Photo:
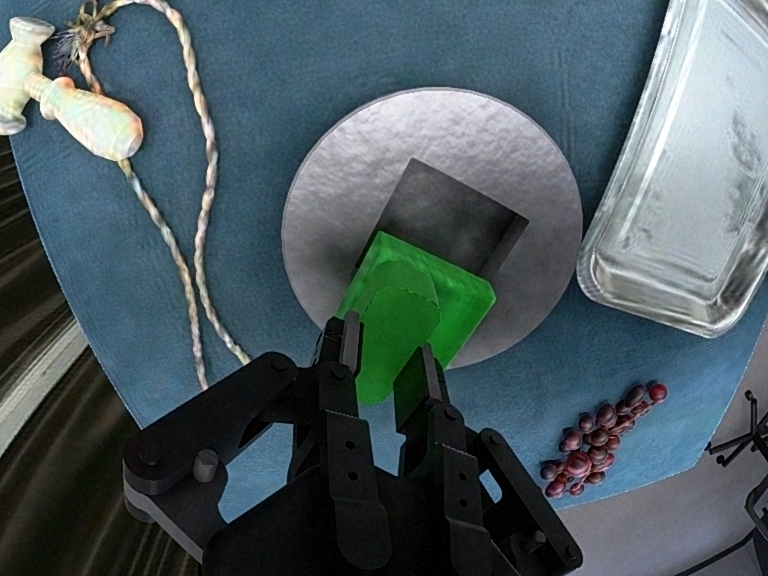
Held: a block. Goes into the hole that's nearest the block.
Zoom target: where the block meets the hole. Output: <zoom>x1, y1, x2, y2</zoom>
<zoom>210, 40, 590, 420</zoom>
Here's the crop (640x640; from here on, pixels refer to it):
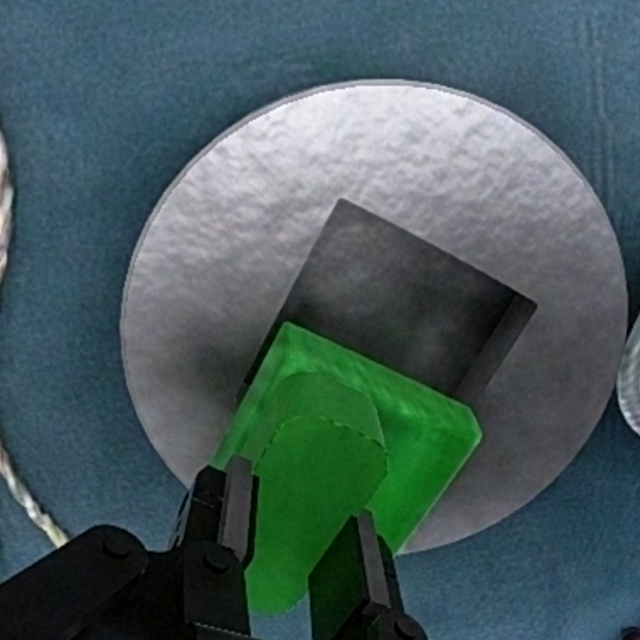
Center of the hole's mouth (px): (386, 353)
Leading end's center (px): (330, 450)
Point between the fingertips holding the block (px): (284, 525)
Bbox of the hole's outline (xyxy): [232, 195, 539, 482]
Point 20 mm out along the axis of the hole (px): (396, 382)
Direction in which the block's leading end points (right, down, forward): [-0.01, -0.48, 0.88]
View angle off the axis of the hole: 24.7°
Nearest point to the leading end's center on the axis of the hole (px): (387, 355)
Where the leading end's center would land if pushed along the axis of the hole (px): (329, 447)
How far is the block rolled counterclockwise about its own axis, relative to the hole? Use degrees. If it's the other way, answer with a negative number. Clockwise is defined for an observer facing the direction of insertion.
-0.2
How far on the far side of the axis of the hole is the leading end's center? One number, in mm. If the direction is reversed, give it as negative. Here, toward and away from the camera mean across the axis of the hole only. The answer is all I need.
27.4
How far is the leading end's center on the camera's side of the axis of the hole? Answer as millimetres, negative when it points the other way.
-27.4
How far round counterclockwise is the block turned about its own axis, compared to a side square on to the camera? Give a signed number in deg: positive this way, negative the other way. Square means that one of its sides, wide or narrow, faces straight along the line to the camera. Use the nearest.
-33.7
